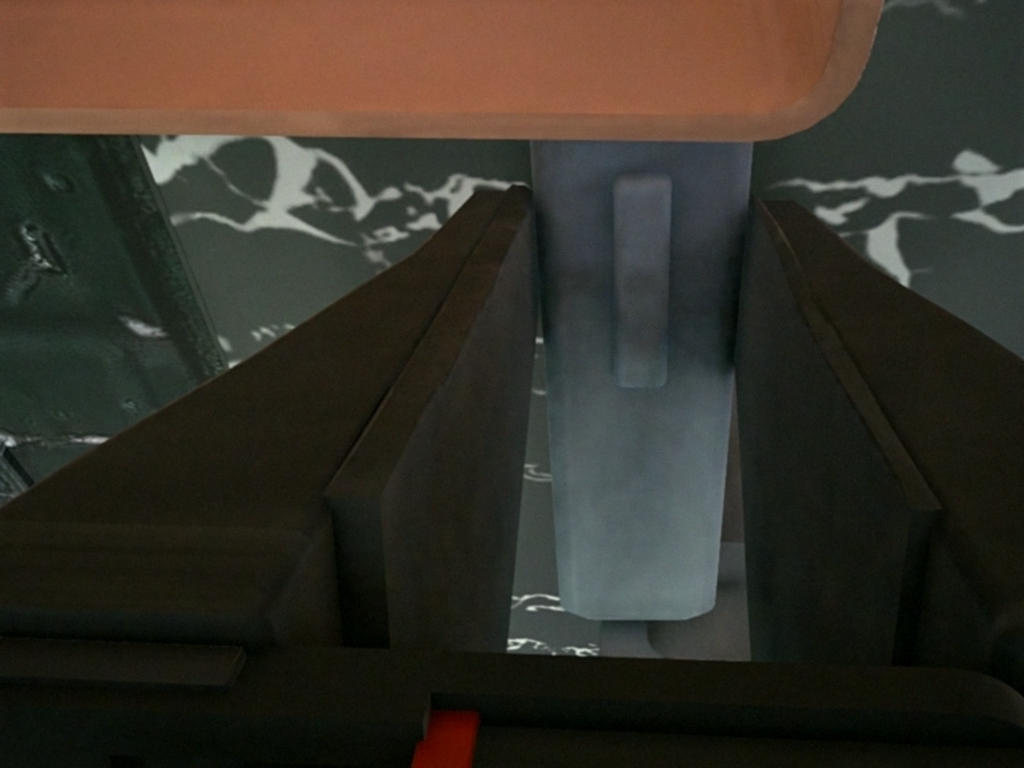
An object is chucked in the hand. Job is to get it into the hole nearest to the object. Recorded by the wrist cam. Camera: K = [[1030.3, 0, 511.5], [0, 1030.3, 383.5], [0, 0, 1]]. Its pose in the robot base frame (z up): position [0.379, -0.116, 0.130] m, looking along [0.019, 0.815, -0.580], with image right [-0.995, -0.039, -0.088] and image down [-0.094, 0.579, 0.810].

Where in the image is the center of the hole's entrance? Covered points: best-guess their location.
(727, 599)
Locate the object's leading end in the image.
(635, 586)
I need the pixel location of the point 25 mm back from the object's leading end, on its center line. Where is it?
(636, 451)
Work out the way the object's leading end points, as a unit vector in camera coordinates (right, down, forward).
[0.06, 0.84, 0.54]
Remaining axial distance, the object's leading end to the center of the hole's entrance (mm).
3.0 mm
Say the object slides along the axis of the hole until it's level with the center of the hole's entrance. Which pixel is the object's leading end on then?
(634, 595)
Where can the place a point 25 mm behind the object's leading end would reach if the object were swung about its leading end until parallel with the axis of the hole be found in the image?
(638, 503)
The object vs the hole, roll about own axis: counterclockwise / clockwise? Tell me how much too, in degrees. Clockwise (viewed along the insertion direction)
3 degrees counterclockwise
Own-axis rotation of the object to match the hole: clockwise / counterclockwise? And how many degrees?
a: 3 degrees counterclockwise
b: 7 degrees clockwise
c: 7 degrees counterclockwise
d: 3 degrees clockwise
d
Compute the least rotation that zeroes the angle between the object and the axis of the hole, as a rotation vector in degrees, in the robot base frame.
[-21, -3, -1]
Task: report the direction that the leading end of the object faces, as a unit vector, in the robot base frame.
[-0.13, 0.92, 0.36]
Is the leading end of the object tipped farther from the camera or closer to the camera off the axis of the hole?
closer
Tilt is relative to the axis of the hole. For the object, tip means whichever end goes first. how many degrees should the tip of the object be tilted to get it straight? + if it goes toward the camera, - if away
-21°
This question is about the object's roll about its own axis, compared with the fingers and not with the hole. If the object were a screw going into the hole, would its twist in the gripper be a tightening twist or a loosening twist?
It would be a loosening twist of 2 degrees.
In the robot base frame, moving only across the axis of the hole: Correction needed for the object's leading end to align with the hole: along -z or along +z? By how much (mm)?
0.1 mm -z
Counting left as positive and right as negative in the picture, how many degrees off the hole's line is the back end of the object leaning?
4°
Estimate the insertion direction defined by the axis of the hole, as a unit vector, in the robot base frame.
[-0.12, 0.99, 0.00]
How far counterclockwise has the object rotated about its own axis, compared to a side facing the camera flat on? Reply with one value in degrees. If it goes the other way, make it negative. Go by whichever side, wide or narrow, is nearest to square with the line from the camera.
3
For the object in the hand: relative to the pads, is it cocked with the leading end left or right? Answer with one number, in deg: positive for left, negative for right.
-1
